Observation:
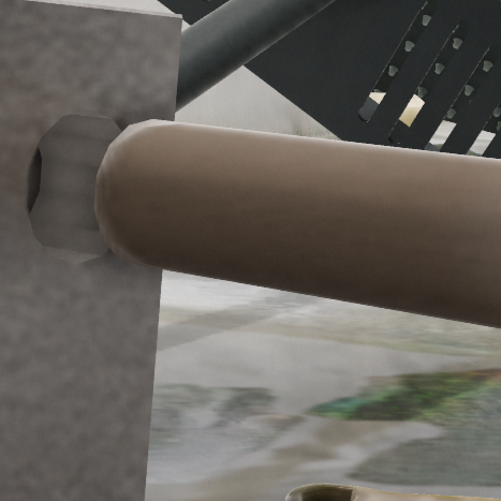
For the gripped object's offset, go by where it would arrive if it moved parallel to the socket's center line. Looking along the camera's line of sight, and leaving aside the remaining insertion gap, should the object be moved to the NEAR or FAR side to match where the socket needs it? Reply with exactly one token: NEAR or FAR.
NEAR
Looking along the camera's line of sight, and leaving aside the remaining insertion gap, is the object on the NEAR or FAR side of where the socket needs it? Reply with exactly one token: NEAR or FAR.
FAR
